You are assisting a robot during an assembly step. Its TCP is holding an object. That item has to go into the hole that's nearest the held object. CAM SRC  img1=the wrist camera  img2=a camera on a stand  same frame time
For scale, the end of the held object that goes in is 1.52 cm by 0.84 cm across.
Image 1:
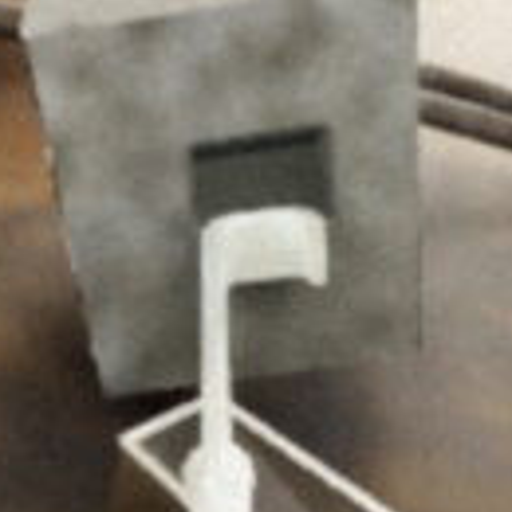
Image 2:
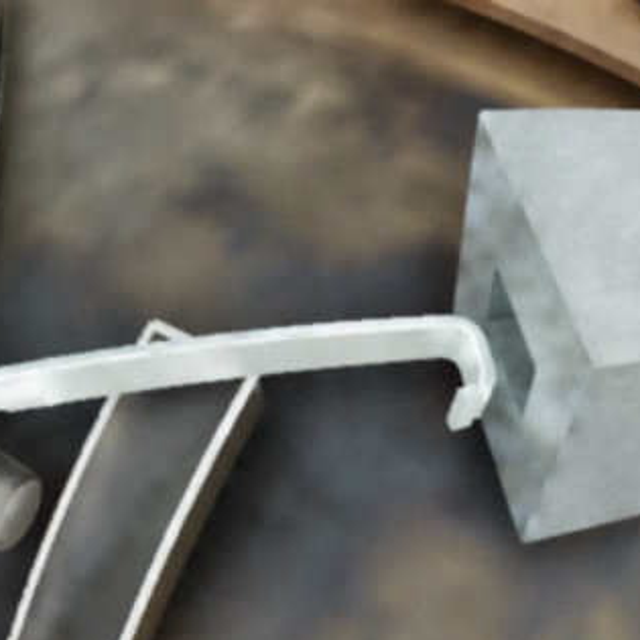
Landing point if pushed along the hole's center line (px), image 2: [501, 366]
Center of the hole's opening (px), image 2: [508, 341]
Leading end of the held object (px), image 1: [263, 242]
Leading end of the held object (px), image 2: [484, 369]
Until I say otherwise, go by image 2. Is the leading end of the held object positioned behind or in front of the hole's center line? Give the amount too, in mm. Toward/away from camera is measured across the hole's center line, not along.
6 mm behind
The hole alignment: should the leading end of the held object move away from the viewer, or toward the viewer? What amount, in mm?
6 mm toward
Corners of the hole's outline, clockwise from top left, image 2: [495, 264], [536, 369], [521, 419], [486, 318]
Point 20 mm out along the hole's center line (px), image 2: [366, 365]
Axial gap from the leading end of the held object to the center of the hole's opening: 3 mm
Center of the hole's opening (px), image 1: [260, 182]
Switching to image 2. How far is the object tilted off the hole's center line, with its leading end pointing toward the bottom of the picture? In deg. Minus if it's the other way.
4.9
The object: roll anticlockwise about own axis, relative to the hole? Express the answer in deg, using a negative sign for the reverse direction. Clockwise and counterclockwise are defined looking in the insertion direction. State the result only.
-1.0
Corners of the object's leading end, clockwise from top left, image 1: [212, 214], [308, 202], [312, 269], [220, 280]
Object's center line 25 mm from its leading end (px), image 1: [270, 314]
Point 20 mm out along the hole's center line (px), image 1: [269, 258]
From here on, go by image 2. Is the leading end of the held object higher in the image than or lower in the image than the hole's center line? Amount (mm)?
3 mm lower
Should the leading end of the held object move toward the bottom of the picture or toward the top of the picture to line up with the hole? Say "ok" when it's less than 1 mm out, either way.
Up
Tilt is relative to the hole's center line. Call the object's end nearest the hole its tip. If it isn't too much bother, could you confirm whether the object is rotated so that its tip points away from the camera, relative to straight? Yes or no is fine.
Yes
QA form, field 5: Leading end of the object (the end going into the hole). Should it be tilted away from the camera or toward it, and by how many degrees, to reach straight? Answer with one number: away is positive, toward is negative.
-6.8°
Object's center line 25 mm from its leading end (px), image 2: [313, 384]
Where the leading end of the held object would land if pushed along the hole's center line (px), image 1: [262, 232]
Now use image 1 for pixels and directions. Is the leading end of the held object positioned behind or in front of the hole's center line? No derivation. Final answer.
Behind
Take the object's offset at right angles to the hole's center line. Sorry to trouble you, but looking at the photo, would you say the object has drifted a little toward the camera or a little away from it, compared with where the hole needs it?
away
